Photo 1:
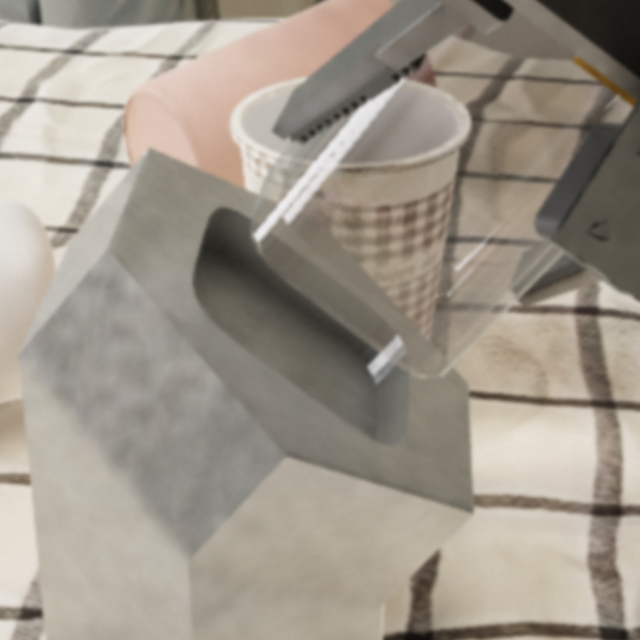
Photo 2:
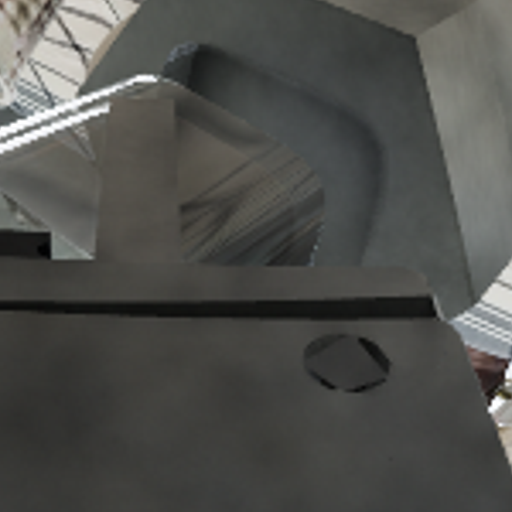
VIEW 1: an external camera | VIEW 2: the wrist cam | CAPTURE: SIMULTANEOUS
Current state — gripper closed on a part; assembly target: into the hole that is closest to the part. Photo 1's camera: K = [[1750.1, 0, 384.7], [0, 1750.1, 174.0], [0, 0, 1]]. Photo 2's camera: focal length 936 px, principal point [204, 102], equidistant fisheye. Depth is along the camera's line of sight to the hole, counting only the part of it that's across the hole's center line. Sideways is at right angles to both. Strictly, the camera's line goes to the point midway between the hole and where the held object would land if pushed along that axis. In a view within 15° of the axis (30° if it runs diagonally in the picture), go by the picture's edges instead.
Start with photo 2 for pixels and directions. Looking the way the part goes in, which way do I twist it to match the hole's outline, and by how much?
Counterclockwise, 3.2°

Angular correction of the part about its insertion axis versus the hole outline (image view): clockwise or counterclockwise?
counterclockwise

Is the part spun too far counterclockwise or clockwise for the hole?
Clockwise
